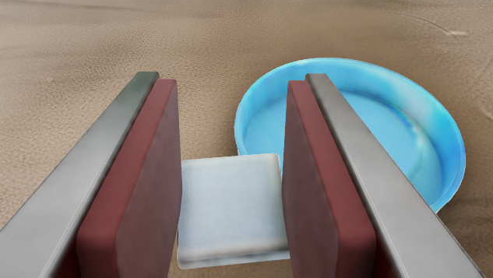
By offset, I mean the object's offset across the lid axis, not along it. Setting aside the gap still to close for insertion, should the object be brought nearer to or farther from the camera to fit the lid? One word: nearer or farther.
farther
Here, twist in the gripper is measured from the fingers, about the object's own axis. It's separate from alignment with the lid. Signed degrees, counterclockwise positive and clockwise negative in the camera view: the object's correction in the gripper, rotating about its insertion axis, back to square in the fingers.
-3.8°
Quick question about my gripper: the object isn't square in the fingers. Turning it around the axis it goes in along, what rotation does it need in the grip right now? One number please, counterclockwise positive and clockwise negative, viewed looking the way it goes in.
-3.8°
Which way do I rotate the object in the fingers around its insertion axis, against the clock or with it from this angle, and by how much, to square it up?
With the clock, 3.8°
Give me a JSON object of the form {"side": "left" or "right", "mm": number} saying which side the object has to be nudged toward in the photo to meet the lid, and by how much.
{"side": "right", "mm": 22.1}
